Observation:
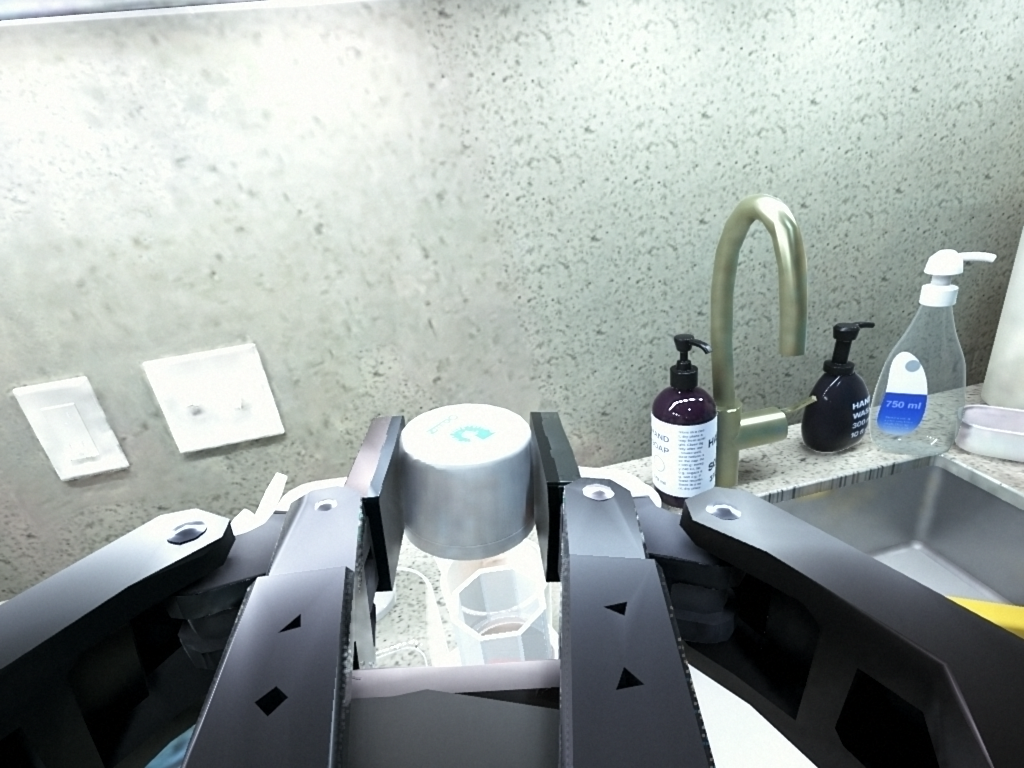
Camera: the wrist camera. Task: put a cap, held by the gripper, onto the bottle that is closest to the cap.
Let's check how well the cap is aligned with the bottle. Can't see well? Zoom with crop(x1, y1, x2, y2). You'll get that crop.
crop(300, 348, 720, 768)
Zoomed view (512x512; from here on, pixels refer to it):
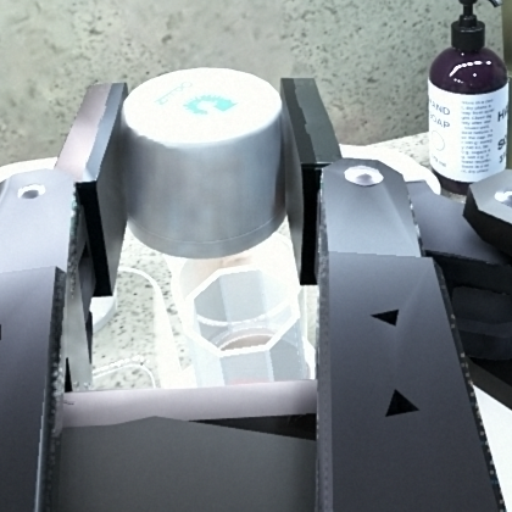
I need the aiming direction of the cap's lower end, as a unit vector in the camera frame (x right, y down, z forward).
[0.01, 0.92, 0.39]
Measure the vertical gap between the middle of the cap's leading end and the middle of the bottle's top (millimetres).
32.3
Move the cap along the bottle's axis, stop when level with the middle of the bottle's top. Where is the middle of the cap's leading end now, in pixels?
(229, 323)
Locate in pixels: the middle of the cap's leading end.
(207, 203)
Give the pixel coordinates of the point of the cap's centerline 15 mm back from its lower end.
(204, 138)
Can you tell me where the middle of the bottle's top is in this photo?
(241, 306)
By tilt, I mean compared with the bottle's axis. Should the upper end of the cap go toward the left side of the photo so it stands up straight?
Yes
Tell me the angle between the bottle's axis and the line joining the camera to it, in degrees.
45.1
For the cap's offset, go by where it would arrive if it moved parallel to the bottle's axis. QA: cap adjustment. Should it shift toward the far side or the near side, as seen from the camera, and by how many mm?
Far side, 3.8 mm
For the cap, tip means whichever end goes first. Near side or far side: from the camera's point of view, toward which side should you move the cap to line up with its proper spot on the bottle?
Far side
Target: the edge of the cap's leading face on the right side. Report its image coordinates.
(286, 193)
